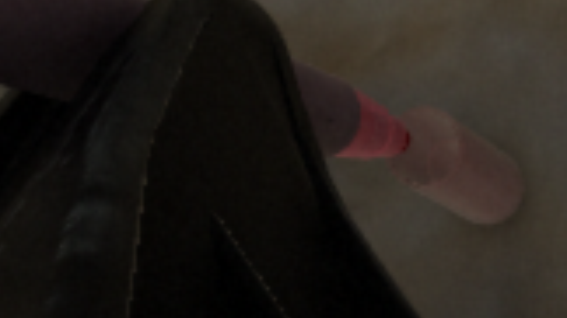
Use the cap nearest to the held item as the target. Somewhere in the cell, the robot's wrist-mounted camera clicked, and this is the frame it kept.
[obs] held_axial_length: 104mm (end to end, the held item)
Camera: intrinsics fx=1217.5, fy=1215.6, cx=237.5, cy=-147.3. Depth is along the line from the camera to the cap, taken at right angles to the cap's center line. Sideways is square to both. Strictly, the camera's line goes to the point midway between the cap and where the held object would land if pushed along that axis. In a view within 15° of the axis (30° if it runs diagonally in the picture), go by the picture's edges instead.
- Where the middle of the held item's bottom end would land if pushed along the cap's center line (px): (410, 145)
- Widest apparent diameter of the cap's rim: 72 px
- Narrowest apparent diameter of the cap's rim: 69 px
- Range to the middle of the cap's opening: 19.3 cm
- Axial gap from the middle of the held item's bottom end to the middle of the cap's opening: 3.7 mm
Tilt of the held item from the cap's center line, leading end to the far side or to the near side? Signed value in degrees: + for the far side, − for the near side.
-4
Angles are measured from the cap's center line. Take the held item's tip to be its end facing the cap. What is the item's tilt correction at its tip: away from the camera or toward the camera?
The tip needs 4° away from the camera.
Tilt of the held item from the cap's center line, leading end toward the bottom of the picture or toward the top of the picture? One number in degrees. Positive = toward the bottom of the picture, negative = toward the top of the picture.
-6
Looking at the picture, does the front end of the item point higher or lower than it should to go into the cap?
higher
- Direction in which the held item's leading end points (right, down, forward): [0.51, 0.32, 0.80]
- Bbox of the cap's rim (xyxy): [389, 111, 458, 183]
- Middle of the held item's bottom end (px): (403, 141)
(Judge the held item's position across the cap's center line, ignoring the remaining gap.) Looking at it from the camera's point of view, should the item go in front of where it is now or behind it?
front
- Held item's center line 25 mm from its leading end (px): (328, 117)
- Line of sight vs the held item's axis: 24°
